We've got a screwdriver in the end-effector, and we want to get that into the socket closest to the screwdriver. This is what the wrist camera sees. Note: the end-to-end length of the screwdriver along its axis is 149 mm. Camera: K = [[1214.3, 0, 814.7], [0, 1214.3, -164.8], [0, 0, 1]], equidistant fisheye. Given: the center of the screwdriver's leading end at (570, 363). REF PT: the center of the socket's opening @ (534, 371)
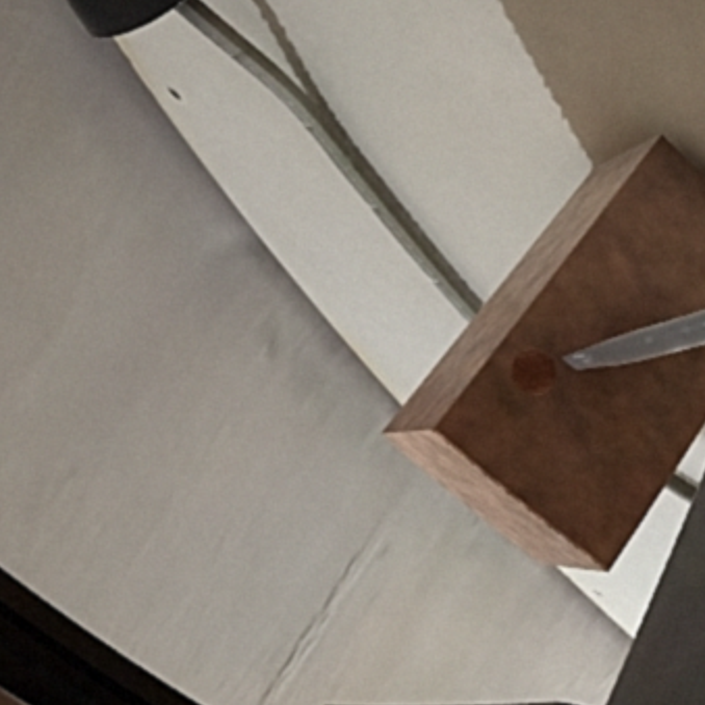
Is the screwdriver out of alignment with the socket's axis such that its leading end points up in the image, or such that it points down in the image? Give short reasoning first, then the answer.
Leading end at (570, 363)
30 mm back along its center line: (654, 340)
If it were straight, that would be at (650, 346)
The difference has a component of 5.1 px up in the image
At about 6.0 px/mm, that's 5.1 / 6.0 = 0.8 mm
Its back end leans asin(0.8 / 30) = 2° that way, so its leading end points down in the image
Answer: down
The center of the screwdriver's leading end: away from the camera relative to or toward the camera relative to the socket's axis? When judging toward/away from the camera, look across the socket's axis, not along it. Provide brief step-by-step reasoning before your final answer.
Leading end at (570, 363), socket at (534, 371)
Gap along the axis ≈ 1.1 mm
Pushed straight in, it lands at (568, 363)
Its miss has a component of 34.8 px away from the camera
Scale that way ≈ 4.89 px/mm
Offset = 34.8 / 4.89 = 7.1 mm
Answer: away
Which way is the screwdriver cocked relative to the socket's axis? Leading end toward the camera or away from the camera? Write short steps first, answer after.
Leading end at (570, 363)
30 mm back along its center line: (654, 340)
If it were straight, that would be at (650, 346)
The difference has a component of 5.6 px away from the camera
At about 5.27 px/mm, that's 5.6 / 5.27 = 1.1 mm
Its back end leans asin(1.1 / 30) = 2° that way, so its leading end points toward the camera
Answer: toward
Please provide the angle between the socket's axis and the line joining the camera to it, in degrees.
25
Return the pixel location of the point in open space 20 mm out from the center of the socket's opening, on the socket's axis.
(582, 362)
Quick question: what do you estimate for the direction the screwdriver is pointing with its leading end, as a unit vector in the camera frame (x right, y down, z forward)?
[-0.61, 0.47, 0.64]
